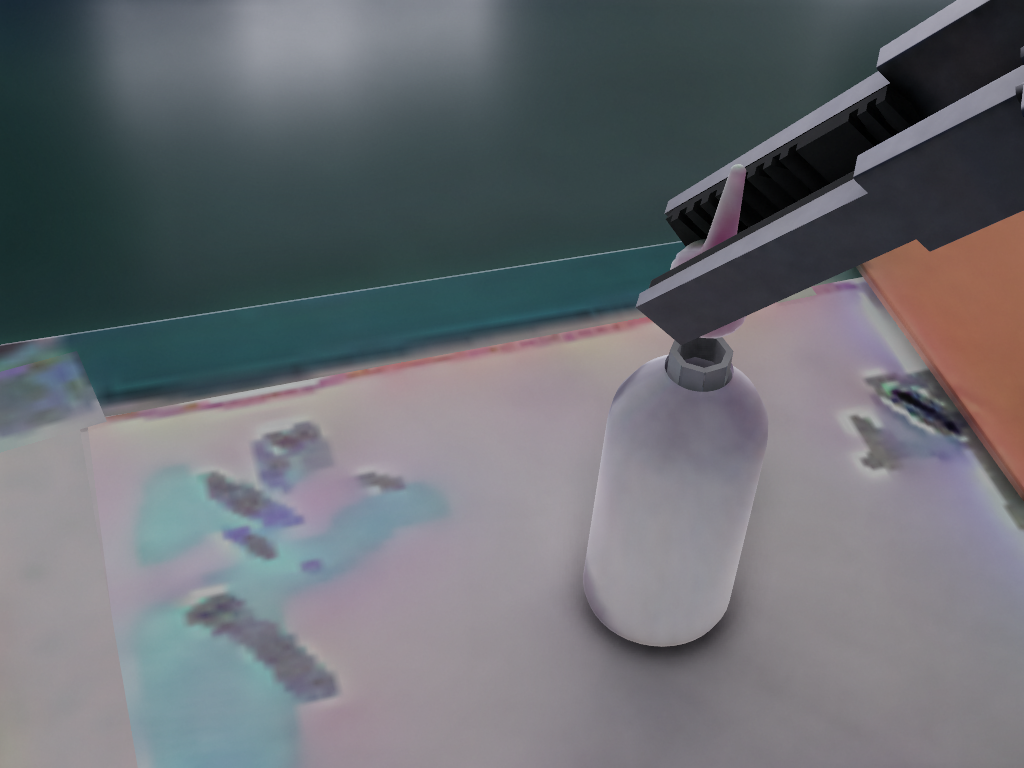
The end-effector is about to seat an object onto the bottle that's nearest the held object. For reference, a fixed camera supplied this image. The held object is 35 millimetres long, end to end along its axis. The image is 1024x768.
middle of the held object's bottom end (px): (704, 310)
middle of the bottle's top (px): (701, 351)
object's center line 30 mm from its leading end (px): (732, 190)
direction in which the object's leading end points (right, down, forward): [-0.09, 0.70, 0.71]
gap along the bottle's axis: 10 mm
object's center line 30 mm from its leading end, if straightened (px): (724, 186)
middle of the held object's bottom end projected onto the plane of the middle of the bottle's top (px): (698, 347)
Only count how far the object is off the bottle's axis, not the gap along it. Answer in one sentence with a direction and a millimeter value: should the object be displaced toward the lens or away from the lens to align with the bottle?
It should be displaced 1 mm toward the lens.
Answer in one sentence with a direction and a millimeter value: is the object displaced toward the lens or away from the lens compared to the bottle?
It is displaced 1 mm away from the lens.
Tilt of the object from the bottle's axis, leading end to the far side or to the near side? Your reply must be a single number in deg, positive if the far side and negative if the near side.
+1
